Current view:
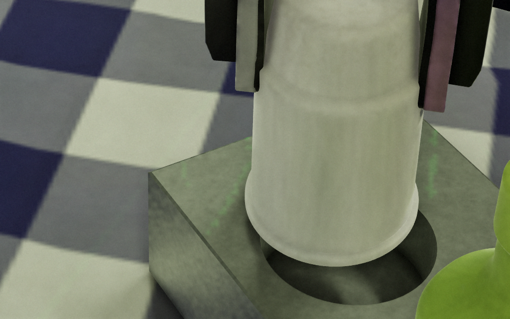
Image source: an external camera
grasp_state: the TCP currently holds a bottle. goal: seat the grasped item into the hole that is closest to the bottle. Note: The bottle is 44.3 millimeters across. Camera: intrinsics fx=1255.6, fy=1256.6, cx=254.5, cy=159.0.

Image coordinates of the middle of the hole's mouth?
(348, 239)
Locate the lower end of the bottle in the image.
(331, 199)
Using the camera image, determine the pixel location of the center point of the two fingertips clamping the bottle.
(340, 82)
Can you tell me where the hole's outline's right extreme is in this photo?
(437, 250)
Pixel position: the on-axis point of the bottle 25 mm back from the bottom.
(336, 131)
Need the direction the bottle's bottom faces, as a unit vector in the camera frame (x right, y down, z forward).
[-0.01, 0.68, 0.73]
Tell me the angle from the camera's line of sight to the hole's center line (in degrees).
46°
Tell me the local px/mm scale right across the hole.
3.9
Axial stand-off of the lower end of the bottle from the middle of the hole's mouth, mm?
6 mm
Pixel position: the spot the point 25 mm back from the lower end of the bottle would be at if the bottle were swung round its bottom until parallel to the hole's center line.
(340, 123)
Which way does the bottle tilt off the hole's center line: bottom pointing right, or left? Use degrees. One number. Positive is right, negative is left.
1
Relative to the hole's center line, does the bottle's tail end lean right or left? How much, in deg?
left, 1°
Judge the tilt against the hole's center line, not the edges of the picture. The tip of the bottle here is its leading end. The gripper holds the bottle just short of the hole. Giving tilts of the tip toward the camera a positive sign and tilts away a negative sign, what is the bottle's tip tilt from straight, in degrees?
-6°
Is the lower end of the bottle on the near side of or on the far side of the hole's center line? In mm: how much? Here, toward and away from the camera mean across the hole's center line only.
far side, 8 mm
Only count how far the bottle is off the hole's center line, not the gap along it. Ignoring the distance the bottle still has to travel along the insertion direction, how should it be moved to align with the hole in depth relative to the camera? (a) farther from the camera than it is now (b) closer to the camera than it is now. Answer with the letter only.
b
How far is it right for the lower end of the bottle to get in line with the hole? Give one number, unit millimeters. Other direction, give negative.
6
